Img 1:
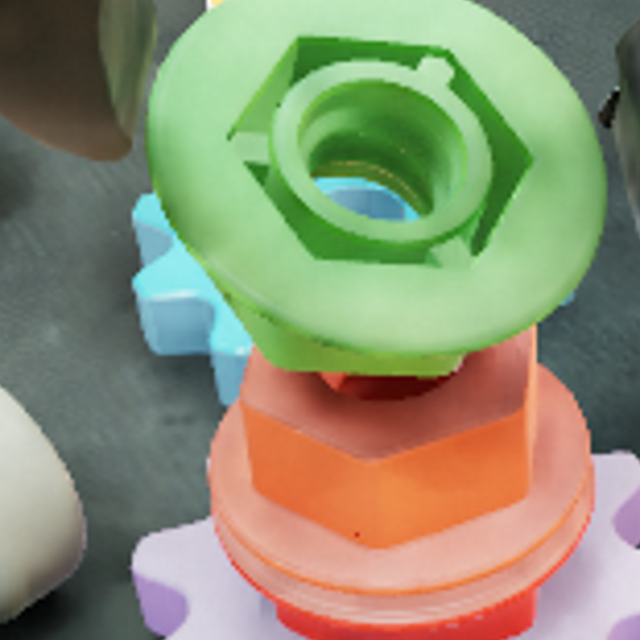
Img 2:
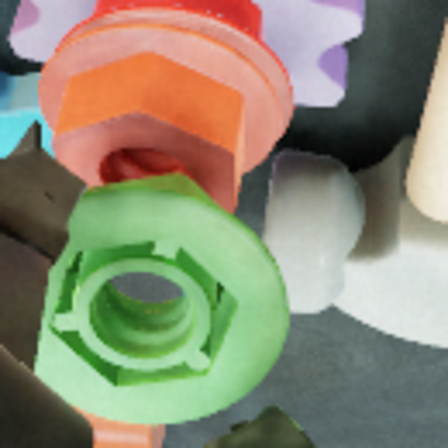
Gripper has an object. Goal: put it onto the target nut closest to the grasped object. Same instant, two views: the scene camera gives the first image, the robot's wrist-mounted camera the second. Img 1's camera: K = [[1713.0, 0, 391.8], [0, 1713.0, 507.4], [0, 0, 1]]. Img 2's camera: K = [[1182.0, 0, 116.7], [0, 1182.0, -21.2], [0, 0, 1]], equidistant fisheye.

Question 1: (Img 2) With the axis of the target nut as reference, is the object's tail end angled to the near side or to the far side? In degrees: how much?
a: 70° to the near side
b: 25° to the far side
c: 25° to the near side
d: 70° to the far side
c

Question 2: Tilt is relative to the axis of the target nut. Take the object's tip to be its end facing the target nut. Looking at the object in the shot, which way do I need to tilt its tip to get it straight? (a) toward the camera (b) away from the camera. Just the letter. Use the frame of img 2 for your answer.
a

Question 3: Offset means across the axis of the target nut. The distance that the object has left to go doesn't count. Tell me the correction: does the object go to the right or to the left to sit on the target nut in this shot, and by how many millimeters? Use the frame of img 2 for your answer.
To the left, 3 millimeters

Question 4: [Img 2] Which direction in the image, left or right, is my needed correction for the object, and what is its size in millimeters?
Left, 3 mm
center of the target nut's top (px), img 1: (390, 349)
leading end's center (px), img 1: (351, 244)
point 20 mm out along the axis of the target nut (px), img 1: (372, 149)
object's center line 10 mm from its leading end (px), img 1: (377, 167)
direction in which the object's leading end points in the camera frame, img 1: [-0.21, 0.44, 0.87]
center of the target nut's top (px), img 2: (143, 178)
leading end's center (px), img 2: (151, 261)
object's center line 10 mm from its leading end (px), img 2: (144, 305)
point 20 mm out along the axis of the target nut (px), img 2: (117, 305)
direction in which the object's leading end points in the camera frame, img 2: [0.11, -0.33, 0.94]
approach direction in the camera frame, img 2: [0.17, -0.68, 0.71]
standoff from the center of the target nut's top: 13 mm
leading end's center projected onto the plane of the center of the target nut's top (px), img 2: (165, 182)
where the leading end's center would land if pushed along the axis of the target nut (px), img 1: (364, 365)
